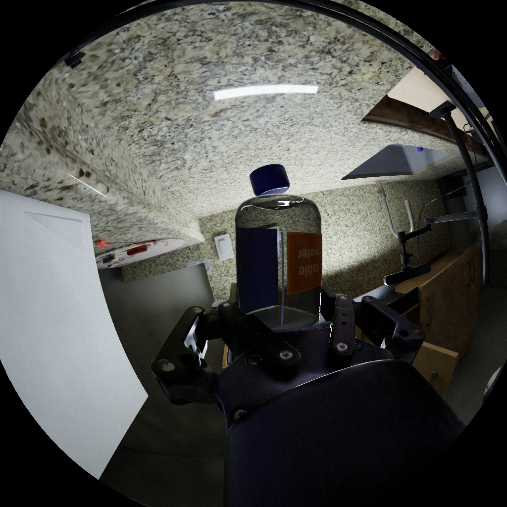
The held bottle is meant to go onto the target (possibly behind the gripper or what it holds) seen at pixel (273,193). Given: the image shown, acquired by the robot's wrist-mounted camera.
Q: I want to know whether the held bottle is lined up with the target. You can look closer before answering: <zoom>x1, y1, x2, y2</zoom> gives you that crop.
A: <zoom>170, 160, 360, 350</zoom>
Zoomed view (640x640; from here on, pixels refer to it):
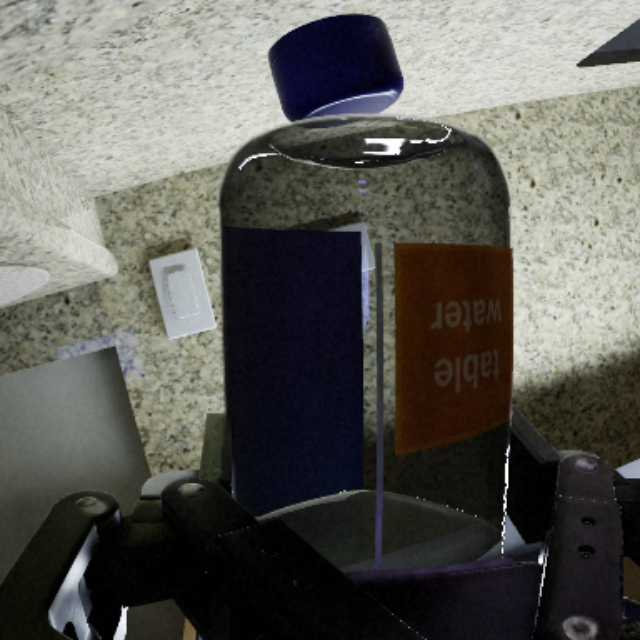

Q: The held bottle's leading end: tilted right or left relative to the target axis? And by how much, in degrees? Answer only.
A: Right, 14°

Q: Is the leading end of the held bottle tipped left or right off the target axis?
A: Right
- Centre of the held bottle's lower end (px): x=363, y=138
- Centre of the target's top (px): x=348, y=113
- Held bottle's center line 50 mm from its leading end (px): x=367, y=346
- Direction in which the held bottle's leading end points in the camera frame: [-0.02, -1.00, -0.06]
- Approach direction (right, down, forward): [-0.25, -0.97, -0.01]
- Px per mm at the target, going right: 4.1
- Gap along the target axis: 7 mm
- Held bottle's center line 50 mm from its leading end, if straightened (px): x=416, y=340
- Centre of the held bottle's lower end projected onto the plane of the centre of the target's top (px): x=355, y=111
